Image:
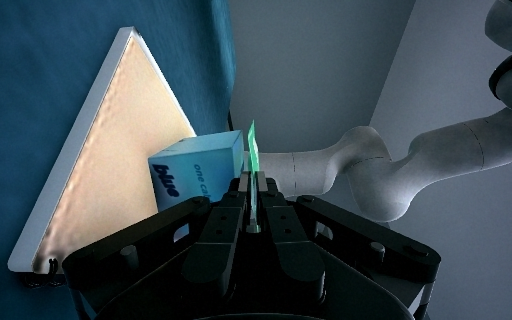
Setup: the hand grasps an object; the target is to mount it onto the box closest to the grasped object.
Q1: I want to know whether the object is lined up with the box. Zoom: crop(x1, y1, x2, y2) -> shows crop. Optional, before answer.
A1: crop(160, 110, 340, 290)
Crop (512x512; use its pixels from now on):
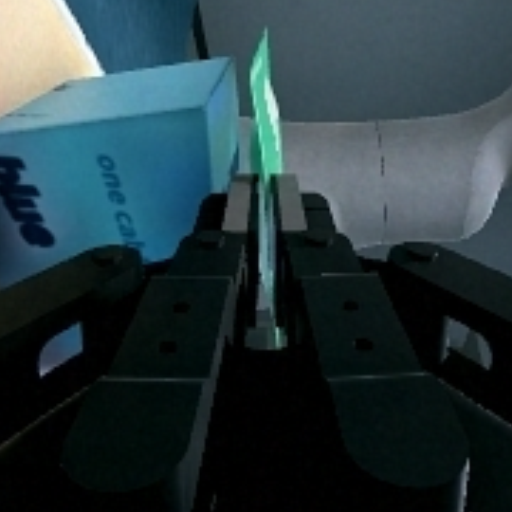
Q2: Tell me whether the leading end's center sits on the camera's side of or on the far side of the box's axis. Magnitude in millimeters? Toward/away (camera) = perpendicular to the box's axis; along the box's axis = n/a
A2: Unclear from this view: somewhere between 21.0 mm to the camera's side and 8.0 mm to the far side. A closer look or another angle would help.
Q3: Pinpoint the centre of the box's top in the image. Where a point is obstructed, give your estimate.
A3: (232, 186)
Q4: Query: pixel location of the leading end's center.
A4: (253, 186)
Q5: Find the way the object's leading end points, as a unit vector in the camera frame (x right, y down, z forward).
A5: [-1.00, 0.06, 0.05]
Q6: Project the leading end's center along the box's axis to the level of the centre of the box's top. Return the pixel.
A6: (233, 187)
